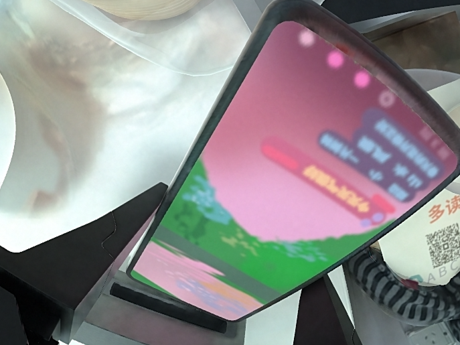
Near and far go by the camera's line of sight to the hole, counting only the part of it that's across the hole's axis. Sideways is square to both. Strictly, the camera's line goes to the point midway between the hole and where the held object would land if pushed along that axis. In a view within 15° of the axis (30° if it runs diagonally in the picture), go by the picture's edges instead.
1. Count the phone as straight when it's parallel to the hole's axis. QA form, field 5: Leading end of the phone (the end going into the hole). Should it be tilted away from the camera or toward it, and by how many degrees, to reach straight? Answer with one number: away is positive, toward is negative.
-6°
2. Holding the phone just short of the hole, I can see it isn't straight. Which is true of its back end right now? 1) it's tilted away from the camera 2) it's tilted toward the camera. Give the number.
2
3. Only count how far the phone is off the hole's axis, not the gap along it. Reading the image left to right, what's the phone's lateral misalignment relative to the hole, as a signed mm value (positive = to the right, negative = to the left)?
+1.6 mm
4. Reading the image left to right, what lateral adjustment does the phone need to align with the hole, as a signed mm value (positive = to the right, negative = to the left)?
-1.6 mm
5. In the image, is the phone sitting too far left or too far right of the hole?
Right
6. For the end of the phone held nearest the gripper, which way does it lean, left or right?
right
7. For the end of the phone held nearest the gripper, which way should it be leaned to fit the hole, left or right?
left
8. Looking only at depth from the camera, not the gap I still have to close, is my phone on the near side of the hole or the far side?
It's on the far side.
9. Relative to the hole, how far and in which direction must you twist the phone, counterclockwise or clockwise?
Twist it 3° counterclockwise.
